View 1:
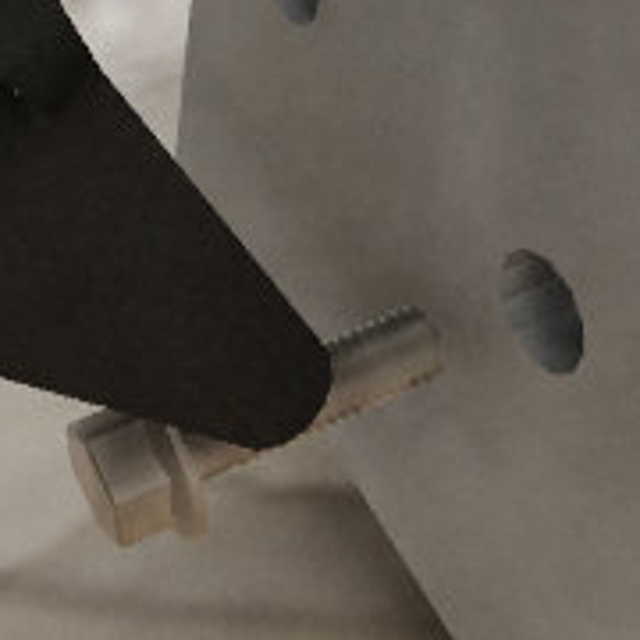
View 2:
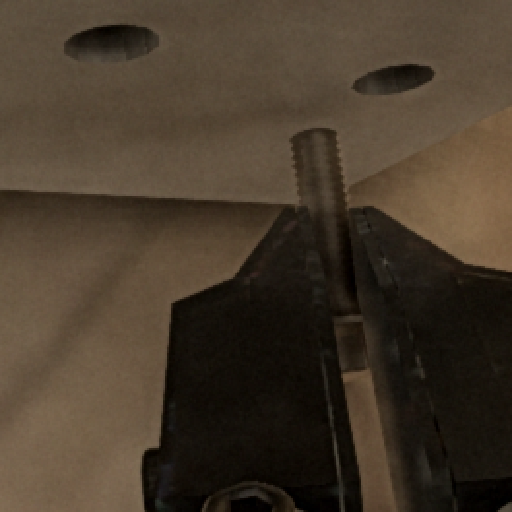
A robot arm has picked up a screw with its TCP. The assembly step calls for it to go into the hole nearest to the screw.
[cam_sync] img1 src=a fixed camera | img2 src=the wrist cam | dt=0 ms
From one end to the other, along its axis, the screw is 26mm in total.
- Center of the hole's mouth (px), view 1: (540, 312)
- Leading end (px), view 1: (427, 340)
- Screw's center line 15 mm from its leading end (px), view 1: (245, 419)
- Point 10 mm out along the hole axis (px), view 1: (417, 366)
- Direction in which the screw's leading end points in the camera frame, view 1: [0.85, -0.36, 0.40]
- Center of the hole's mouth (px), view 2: (393, 80)
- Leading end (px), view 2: (313, 134)
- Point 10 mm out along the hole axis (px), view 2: (409, 167)
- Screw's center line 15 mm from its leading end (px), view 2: (333, 268)
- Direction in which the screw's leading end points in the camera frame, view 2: [-0.13, -0.93, 0.35]
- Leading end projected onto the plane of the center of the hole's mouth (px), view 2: (308, 104)
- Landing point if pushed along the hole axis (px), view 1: (468, 322)
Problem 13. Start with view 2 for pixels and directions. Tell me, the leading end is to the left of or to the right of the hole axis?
Left
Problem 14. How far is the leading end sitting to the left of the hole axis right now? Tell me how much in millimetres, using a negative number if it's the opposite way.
9.6
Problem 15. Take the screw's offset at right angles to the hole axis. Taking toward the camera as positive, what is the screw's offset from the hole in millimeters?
-3.0 mm
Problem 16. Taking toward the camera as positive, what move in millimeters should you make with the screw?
3.0 mm
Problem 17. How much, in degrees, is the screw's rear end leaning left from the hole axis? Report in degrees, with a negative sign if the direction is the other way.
0.7
